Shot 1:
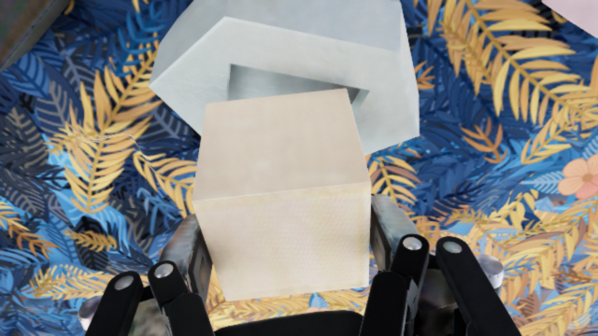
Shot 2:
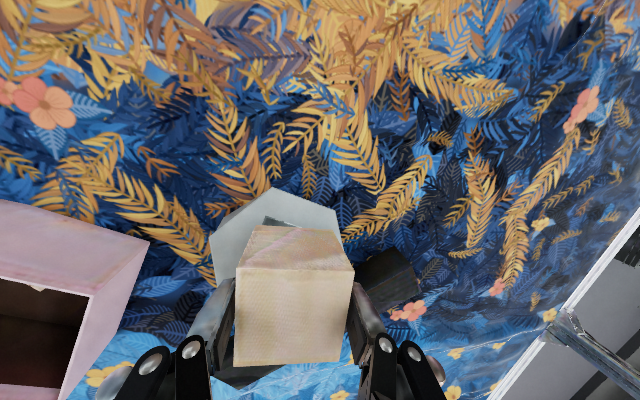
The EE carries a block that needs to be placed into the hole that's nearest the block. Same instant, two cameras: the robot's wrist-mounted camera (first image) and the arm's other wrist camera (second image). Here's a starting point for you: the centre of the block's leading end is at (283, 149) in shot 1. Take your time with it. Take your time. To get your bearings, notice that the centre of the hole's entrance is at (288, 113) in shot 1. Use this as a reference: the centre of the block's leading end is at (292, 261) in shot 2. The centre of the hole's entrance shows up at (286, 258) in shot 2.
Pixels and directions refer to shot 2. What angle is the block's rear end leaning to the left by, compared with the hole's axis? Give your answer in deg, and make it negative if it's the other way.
+11
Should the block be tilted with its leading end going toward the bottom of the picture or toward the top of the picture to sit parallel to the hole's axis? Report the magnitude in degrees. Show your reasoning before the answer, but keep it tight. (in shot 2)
Leading end at (292, 261)
50 mm back along its center line: (292, 308)
If it were straight, that would be at (312, 273)
The difference has a component of 35.8 px toward the bottom of the picture
At about 1.84 px/mm, that's 35.8 / 1.84 = 19.5 mm
Its rear end leans asin(19.5 / 50) = 23° that way, so its leading end points toward the top of the picture
Final answer: down, 23°
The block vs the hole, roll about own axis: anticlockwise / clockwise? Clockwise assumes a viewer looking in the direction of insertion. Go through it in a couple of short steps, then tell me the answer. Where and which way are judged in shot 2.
Across its leading end, its midline runs from (253, 260) to (328, 263)
Matched to the hole, that would run from (255, 251) to (325, 271)
So it's rolled about 16° anticlockwise
Final answer: anticlockwise
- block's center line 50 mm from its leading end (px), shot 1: (289, 232)
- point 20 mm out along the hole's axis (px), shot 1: (284, 150)
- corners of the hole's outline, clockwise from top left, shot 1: (228, 63), (370, 90), (333, 150), (223, 131)
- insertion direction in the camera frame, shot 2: [-0.36, 0.14, 0.92]
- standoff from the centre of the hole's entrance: 19.8 mm
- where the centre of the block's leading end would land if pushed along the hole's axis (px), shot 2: (286, 258)
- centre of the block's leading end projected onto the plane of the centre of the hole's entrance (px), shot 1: (288, 112)
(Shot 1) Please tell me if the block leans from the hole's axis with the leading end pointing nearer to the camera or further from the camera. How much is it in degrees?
further, 25°
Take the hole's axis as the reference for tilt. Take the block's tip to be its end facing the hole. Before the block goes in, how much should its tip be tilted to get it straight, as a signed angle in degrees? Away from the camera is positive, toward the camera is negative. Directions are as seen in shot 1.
-25°
